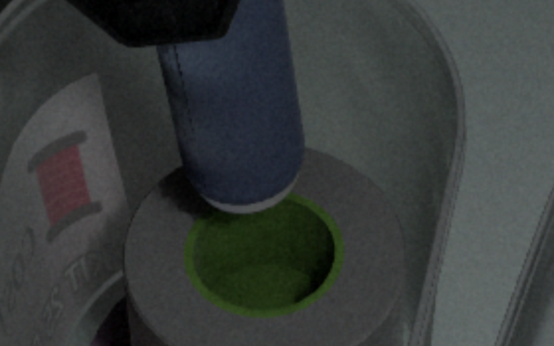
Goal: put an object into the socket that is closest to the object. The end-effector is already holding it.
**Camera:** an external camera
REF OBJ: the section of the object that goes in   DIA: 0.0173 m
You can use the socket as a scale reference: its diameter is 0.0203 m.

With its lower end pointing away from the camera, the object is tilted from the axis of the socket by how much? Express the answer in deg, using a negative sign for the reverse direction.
2

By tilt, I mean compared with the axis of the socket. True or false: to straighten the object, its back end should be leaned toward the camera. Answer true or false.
false

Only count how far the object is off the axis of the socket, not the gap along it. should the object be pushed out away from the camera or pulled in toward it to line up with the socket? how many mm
pulled in toward the camera, 3.0 mm

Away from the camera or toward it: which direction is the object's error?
Away from the camera.

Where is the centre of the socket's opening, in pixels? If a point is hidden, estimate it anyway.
[263, 252]

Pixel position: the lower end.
[247, 172]

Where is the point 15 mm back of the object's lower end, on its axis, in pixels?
[237, 108]

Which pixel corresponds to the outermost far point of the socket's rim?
[261, 195]

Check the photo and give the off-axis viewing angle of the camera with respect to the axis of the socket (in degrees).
36

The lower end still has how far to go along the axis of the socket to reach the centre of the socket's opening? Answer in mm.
14.8 mm

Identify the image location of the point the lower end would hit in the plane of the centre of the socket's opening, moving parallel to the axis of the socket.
[249, 235]

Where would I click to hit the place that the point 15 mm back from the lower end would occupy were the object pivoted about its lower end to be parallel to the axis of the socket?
[244, 104]

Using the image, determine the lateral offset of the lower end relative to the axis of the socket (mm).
3.5
